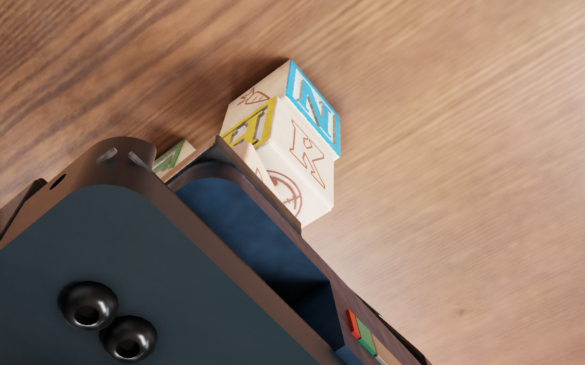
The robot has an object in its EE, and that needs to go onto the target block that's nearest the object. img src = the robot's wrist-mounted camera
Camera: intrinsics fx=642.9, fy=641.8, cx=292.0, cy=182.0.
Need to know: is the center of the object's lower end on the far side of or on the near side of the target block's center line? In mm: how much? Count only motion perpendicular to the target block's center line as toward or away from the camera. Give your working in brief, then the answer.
Leading end at (226, 198), target block at (264, 200)
Gap along the axis ≈ 5.8 mm
Pushed straight on, it lands at (229, 186)
Its miss has a component of 6.5 px to the near side
Scale that way ≈ 2.78 px/mm
Offset = 6.5 / 2.78 = 2.3 mm
Answer: Near side, 2.3 mm
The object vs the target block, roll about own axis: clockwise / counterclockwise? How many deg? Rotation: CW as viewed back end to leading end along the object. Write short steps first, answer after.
Across its leading end, its midline runs from (181, 213) to (273, 182)
Matched to the target block, that would run from (189, 222) to (265, 171)
So it's rolled about 15° clockwise
Answer: Clockwise, 15°
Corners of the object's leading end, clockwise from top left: (155, 172), (250, 139), (294, 222), (204, 250)
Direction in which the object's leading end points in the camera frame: [0.07, -0.54, 0.84]
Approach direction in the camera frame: [0.06, -0.55, 0.84]
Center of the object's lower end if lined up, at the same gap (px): (262, 212)
